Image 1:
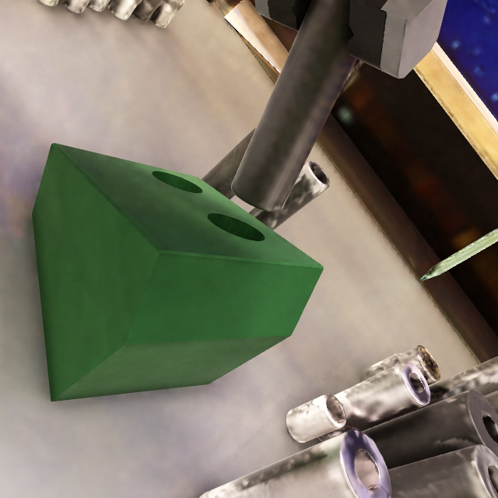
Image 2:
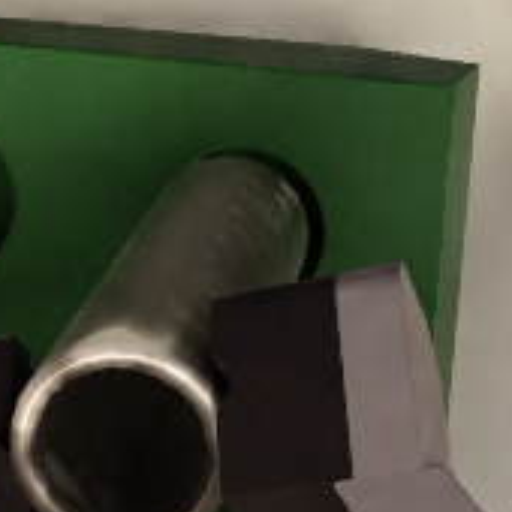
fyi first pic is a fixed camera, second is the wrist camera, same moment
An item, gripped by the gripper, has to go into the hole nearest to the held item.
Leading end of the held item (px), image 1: [255, 198]
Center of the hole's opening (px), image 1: [236, 226]
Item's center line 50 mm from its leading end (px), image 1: [334, 30]
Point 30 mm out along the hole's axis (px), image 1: [275, 132]
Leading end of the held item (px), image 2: [230, 231]
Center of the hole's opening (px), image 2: [242, 230]
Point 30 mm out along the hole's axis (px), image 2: [168, 287]
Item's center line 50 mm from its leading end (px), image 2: [150, 393]
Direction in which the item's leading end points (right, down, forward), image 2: [0.07, -0.26, 0.96]
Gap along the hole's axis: 10.2 mm
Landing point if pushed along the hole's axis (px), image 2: [253, 214]
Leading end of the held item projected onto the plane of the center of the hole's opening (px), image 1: [243, 229]
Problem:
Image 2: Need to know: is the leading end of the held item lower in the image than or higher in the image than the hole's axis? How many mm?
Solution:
Higher, 1.9 mm
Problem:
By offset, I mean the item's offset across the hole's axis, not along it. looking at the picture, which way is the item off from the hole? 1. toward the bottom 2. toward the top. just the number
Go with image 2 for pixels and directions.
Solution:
2
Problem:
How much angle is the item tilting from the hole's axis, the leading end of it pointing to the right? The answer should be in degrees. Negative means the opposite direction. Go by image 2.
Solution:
-7
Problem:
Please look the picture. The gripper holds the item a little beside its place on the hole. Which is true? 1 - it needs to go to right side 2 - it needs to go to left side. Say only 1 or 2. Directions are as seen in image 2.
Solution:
2
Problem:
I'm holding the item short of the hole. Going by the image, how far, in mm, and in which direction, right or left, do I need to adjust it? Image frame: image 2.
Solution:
1.2 mm, left
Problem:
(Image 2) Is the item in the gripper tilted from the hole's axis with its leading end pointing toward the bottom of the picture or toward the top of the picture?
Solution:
Up
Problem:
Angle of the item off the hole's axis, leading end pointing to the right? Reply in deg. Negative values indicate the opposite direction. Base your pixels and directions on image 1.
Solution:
-2
